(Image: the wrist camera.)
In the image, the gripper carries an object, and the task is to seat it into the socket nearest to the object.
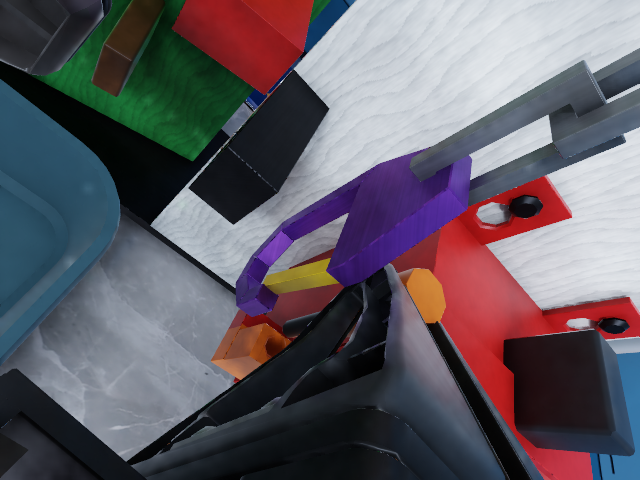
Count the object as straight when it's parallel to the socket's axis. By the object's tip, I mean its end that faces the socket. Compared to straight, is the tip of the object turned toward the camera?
No

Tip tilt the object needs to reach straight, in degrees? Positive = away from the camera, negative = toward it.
-6°

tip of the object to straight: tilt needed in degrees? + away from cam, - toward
-6°

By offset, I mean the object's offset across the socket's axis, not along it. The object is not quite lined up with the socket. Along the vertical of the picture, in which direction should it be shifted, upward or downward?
Downward

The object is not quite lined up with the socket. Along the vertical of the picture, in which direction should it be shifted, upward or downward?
Downward

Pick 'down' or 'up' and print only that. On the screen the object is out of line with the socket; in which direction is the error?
up
